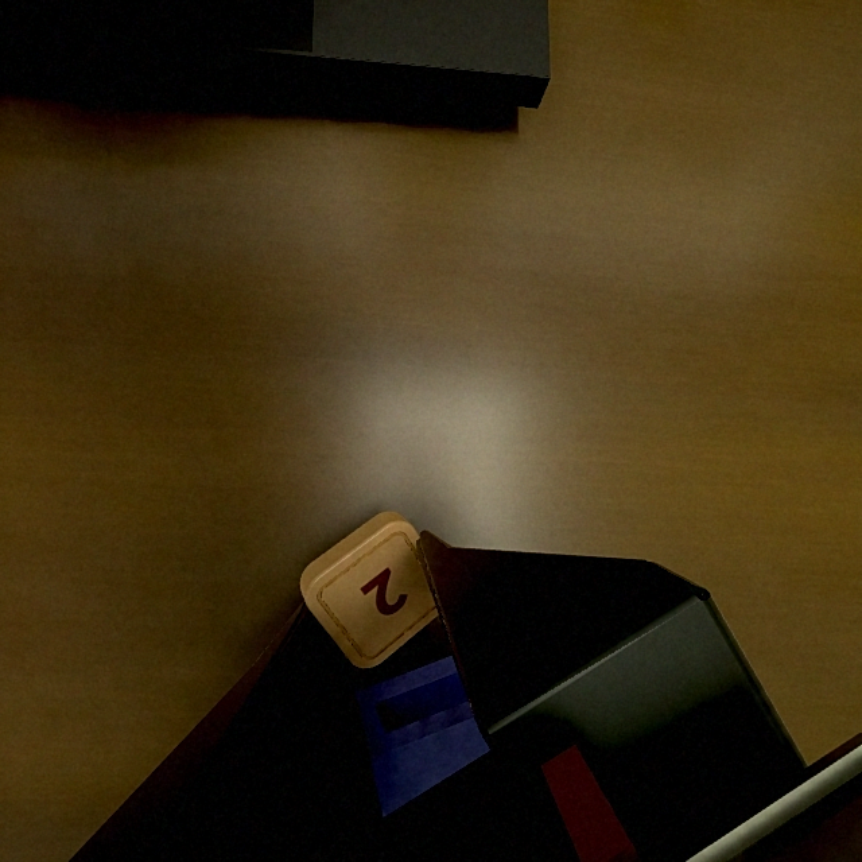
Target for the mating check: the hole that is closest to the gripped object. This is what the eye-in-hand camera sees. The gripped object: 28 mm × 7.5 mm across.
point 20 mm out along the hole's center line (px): (415, 628)
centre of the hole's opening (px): (436, 696)
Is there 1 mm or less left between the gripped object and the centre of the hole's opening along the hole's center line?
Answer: no
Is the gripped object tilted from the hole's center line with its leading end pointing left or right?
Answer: right
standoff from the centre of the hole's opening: 13.9 mm
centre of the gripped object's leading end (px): (407, 629)
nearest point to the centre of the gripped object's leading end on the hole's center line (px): (422, 649)
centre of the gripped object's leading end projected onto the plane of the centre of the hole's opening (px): (421, 673)
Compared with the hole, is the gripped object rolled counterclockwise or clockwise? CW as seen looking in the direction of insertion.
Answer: counterclockwise
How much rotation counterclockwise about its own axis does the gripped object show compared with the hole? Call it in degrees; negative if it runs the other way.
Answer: 13
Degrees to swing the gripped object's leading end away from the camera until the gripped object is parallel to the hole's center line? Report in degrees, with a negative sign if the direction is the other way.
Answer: -1
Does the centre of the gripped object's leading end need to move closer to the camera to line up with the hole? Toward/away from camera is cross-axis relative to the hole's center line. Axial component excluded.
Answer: yes
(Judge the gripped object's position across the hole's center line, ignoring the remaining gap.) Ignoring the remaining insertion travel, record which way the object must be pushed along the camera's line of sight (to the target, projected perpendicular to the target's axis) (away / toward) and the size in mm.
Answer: Toward, 8.3 mm
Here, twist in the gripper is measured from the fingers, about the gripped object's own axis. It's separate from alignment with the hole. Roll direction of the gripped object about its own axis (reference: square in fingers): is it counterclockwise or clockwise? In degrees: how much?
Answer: counterclockwise, 13°
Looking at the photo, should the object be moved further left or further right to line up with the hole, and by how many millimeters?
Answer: Further right, 1.9 mm
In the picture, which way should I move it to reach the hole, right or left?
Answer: right
